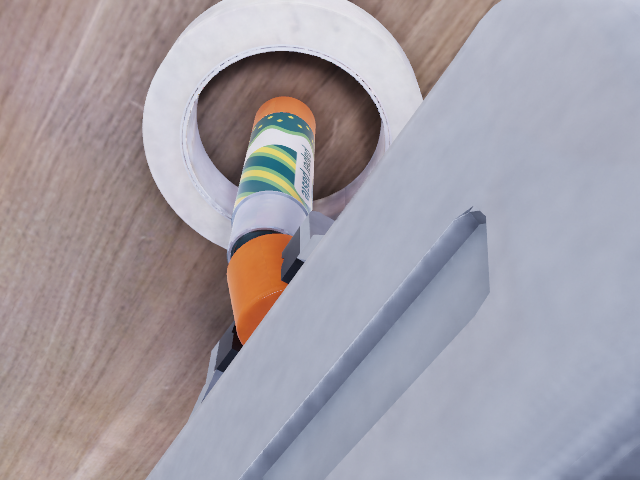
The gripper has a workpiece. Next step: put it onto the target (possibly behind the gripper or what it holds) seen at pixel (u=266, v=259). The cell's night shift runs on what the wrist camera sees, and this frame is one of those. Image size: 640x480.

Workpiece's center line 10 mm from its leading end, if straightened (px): (269, 291)
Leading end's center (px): (271, 270)
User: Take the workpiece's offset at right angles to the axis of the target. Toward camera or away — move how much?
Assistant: 0.8 mm away from the camera.
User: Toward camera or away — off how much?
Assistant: 0.8 mm toward the camera.
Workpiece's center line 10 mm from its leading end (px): (277, 291)
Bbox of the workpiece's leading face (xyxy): [226, 233, 315, 304]
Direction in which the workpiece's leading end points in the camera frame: [-0.23, -0.57, 0.79]
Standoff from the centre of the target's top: 5.8 mm
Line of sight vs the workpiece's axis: 39°
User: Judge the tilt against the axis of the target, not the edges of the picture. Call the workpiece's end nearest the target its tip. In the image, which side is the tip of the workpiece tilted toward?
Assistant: Left
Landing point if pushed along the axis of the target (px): (273, 258)
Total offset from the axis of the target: 2.1 mm
